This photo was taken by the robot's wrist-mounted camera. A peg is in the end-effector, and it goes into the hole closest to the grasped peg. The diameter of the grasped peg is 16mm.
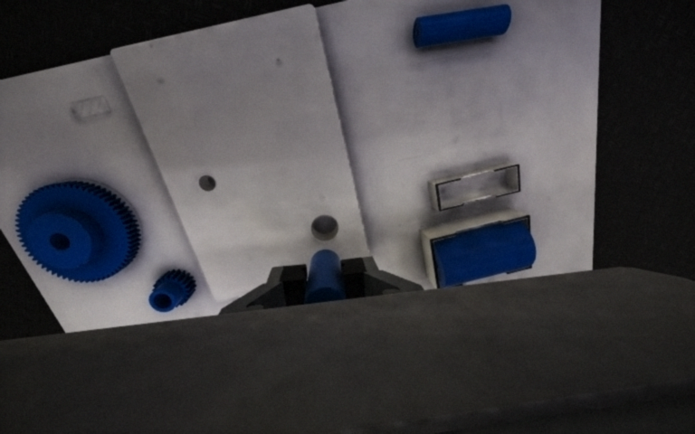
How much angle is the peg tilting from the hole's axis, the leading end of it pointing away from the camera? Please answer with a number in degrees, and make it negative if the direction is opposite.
6
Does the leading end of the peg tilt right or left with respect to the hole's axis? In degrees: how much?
right, 1°
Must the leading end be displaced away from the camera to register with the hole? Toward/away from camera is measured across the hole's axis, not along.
no
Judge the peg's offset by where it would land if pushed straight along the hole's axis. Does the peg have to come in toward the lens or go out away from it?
in
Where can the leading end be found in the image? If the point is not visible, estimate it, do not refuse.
(325, 263)
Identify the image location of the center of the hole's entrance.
(324, 228)
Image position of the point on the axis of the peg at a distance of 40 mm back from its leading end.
(325, 297)
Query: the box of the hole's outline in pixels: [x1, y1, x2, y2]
[311, 215, 338, 240]
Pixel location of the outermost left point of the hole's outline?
(311, 228)
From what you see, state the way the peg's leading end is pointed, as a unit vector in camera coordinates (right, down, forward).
[-0.07, -0.17, 0.98]
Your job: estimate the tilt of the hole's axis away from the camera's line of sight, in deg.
18°
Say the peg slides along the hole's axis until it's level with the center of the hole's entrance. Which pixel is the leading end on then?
(325, 243)
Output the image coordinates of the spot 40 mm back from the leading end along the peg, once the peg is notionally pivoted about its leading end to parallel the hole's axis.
(326, 307)
